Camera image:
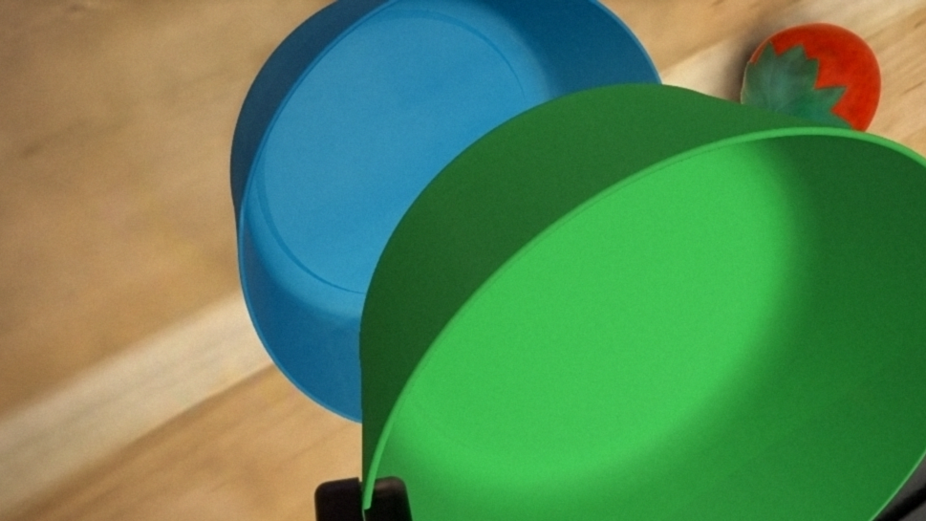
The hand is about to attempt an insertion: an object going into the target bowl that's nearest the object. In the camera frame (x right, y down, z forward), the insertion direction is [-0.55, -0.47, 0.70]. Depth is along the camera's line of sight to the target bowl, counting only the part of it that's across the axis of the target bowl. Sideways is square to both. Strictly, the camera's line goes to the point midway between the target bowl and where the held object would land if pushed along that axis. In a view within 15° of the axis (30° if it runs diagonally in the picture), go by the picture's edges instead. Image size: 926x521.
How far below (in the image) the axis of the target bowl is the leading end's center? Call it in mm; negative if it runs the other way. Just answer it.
-0.9

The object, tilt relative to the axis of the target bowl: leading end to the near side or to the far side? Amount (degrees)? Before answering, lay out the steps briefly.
Leading end at [587, 303]
30 mm back along its center line: [656, 390]
If it were straight, that would be at [675, 373]
The difference has a component of 3.5 px to the near side
At about 3.38 px/mm, that's 3.5 / 3.38 = 1.0 mm
Its back end leans asin(1.0 / 30) = 2° that way, so its leading end points to the far side
=> 2° to the far side

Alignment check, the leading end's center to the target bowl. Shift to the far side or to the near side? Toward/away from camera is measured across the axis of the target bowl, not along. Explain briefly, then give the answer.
Leading end at [587, 303], target bowl at [482, 224]
Gap along the axis ≈ 51.3 mm
Pushed straight in, it lands at [471, 211]
Its miss has a component of 16.8 px to the near side
Scale that way ≈ 3.3 px/mm
Offset = 16.8 / 3.3 = 5.1 mm
=> far side

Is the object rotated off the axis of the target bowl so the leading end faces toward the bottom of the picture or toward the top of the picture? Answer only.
up
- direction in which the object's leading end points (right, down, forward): [-0.42, -0.57, 0.71]
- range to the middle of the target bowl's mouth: 24.4 cm
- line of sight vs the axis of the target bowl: 37°
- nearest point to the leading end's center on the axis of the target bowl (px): [597, 317]
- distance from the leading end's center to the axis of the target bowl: 5.2 mm
